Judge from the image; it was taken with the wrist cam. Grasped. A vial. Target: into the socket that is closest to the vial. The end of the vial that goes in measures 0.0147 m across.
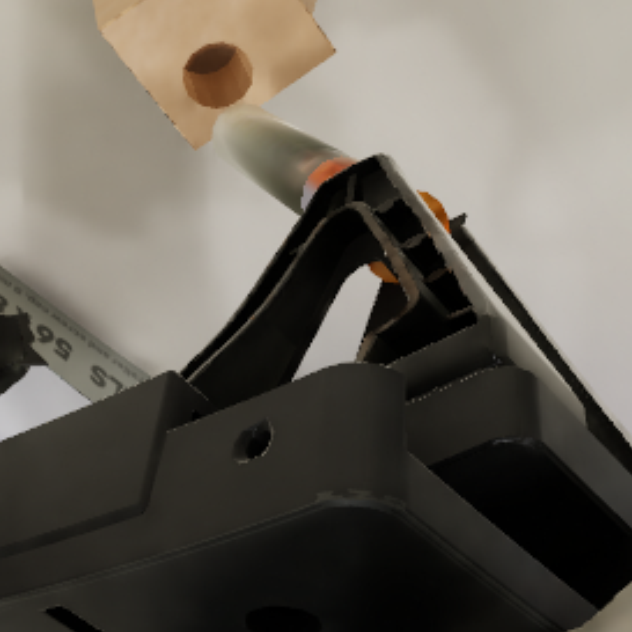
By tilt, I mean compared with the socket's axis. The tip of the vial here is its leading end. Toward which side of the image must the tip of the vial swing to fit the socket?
Right
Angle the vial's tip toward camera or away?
toward
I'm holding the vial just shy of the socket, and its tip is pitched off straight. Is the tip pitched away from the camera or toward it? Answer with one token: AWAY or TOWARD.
AWAY
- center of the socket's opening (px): (218, 75)
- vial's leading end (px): (241, 133)
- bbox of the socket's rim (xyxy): [182, 42, 253, 107]
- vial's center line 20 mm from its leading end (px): (272, 154)
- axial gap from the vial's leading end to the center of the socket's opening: 32.3 mm
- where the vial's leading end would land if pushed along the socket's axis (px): (217, 77)
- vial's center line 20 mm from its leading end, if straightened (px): (259, 175)
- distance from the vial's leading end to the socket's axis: 0.5 mm
